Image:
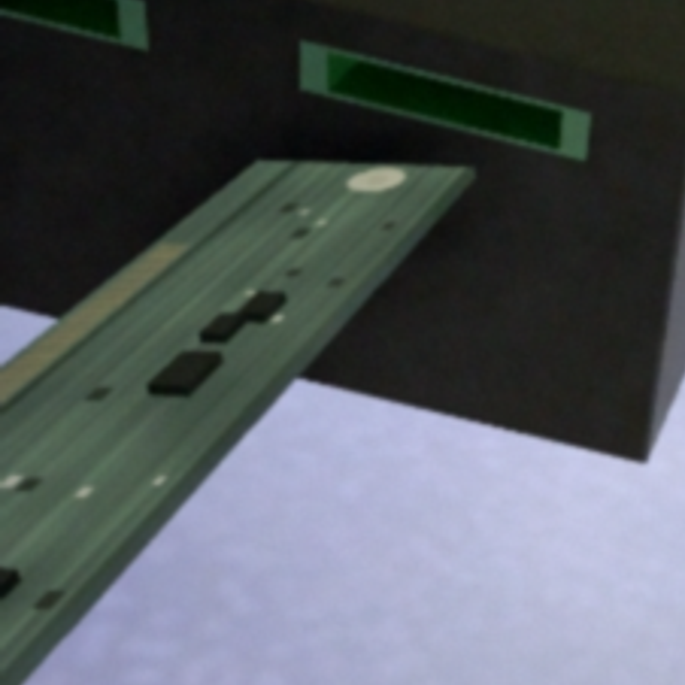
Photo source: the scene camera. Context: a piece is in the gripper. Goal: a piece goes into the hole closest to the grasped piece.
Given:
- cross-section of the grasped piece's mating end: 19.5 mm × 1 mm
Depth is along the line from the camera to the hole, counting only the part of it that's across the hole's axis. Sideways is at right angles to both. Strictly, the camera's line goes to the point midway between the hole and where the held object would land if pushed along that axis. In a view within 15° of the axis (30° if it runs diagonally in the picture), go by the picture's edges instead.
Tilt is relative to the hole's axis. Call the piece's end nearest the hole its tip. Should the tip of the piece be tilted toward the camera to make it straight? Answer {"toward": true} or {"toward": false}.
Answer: {"toward": true}
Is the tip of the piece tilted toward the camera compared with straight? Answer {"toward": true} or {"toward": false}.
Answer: {"toward": false}
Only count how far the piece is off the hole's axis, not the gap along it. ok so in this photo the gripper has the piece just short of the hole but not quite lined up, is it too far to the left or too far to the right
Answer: too far to the left
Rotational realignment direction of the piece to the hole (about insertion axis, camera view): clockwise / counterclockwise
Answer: clockwise
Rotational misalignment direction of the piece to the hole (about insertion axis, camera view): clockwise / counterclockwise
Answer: counterclockwise
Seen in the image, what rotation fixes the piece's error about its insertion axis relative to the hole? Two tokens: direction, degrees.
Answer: clockwise 13
